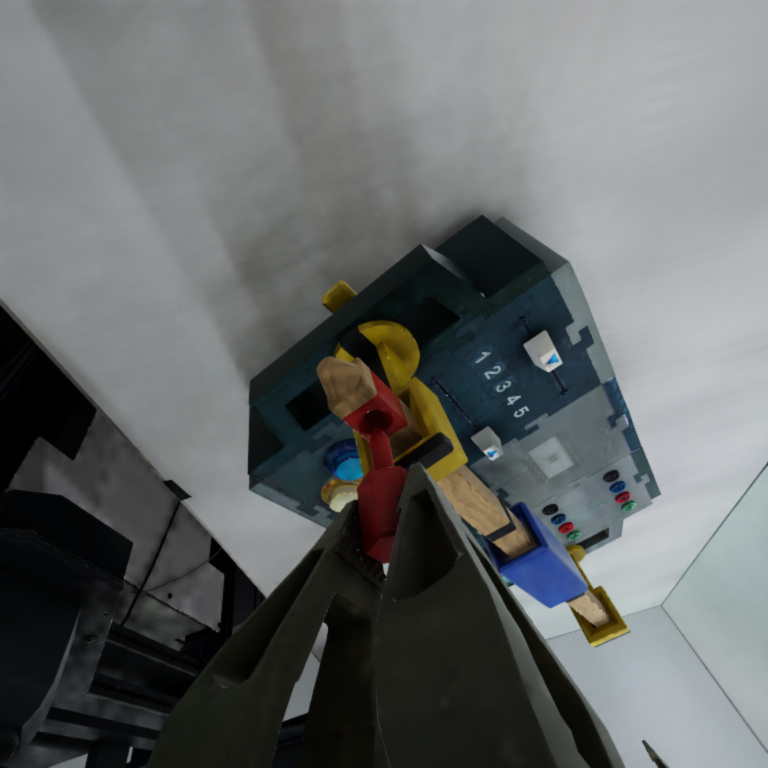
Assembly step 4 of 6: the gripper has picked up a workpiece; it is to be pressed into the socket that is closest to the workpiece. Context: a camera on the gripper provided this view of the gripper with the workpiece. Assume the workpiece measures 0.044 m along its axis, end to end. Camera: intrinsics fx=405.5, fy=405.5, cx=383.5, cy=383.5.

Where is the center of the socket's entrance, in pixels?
x=375, y=422
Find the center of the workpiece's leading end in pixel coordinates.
x=377, y=430
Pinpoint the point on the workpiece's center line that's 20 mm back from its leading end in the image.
x=385, y=477
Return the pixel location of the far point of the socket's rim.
x=378, y=432
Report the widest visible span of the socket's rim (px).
32
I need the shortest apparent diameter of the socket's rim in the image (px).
22
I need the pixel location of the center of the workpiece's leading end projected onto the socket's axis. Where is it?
x=376, y=426
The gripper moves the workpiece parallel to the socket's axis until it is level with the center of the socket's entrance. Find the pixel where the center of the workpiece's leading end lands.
x=376, y=426
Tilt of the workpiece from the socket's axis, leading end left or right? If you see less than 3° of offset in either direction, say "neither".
Right
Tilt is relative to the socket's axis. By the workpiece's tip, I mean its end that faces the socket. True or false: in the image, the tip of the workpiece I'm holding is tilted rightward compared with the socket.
True
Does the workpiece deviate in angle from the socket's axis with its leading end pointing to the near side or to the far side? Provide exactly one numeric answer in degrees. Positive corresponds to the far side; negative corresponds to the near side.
-1
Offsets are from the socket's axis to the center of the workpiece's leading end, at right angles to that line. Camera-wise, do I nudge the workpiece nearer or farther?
nearer
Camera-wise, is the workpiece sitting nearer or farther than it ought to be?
farther
